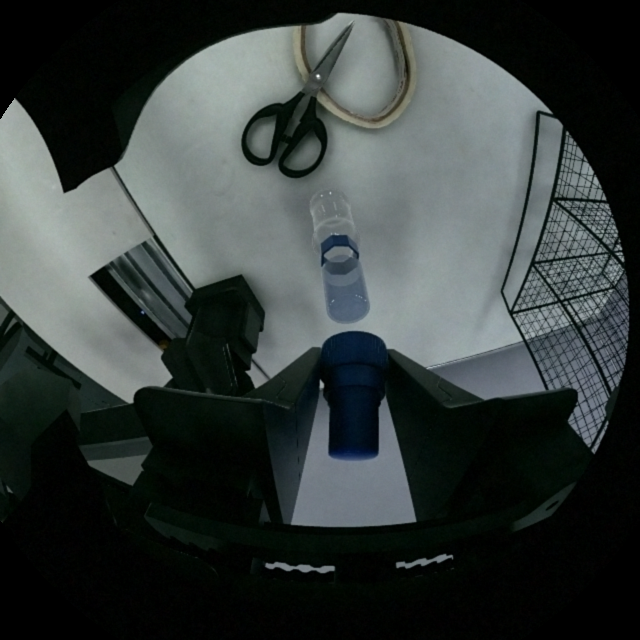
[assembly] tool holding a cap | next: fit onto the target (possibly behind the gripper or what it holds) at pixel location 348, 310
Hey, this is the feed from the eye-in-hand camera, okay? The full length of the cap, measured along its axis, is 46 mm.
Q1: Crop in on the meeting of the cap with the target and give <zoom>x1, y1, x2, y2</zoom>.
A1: <zoom>230, 260, 520, 550</zoom>
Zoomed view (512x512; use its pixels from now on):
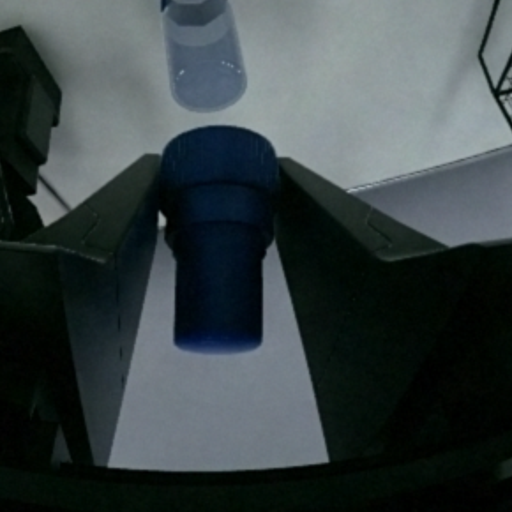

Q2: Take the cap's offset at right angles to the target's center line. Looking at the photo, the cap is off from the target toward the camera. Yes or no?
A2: No

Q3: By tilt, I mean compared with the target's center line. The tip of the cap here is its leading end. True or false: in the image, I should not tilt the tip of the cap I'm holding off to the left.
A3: False

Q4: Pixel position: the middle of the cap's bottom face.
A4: (218, 159)

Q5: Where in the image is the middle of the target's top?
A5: (209, 88)

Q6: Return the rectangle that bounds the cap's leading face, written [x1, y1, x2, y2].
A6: [161, 124, 276, 188]

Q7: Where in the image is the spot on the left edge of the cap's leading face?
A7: (162, 162)

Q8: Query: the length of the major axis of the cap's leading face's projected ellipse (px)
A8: 115

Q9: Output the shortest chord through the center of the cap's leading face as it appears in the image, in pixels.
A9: 64

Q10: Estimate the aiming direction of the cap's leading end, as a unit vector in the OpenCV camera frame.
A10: [0.07, -0.76, 0.65]

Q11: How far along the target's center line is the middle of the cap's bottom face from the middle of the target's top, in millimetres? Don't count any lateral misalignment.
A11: 19 mm

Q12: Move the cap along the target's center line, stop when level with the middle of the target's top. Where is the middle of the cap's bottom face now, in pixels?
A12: (209, 99)
